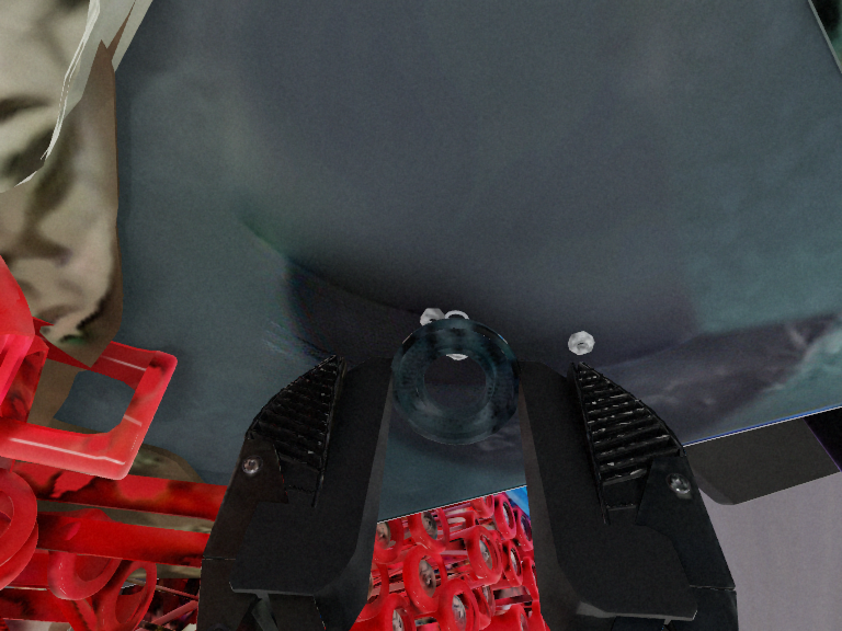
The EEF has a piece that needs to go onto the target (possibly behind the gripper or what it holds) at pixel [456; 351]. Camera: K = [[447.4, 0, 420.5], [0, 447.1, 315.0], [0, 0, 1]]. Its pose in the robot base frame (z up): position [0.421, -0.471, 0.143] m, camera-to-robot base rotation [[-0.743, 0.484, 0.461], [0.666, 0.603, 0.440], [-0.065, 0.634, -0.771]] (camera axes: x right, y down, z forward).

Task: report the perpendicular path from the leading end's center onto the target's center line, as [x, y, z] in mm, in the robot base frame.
[-0.2, 0.5, 0.0]

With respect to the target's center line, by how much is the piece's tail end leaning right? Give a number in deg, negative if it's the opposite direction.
-1

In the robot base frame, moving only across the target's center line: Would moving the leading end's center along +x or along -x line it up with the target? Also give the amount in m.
-x, 0.0002 m

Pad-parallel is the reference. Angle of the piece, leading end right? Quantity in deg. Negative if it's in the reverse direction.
+1

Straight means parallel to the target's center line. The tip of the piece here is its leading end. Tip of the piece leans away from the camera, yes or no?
Yes

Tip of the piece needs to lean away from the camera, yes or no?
No

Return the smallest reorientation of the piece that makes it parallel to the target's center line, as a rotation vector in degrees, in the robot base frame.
[-21, 16, 0]
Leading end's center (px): (454, 379)
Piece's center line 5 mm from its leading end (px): (454, 384)
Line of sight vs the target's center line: 44°
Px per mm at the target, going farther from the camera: 1.8
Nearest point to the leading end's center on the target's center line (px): (456, 379)
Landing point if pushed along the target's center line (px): (455, 350)
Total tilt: 26°
